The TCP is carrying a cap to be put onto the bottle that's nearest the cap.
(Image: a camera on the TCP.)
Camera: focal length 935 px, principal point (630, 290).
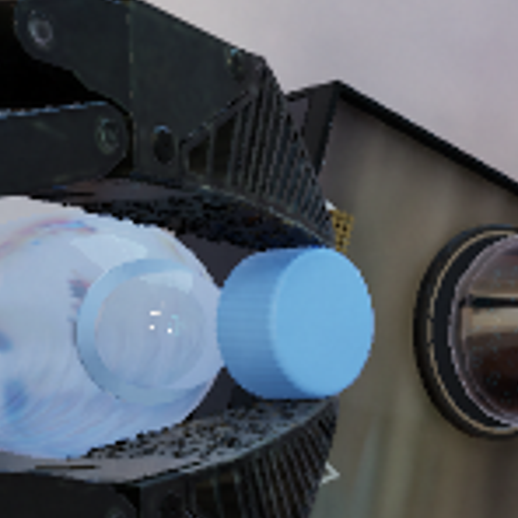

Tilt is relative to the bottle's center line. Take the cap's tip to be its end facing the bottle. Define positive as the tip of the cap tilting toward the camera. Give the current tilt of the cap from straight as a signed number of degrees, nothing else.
15

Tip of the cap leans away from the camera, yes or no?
No

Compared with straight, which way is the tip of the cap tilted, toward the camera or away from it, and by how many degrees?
Toward the camera, 15°

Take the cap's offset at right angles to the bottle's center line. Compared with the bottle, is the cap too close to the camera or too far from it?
Too far

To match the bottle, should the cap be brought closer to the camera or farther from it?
Closer

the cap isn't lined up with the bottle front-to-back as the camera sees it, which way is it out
back, away from the camera
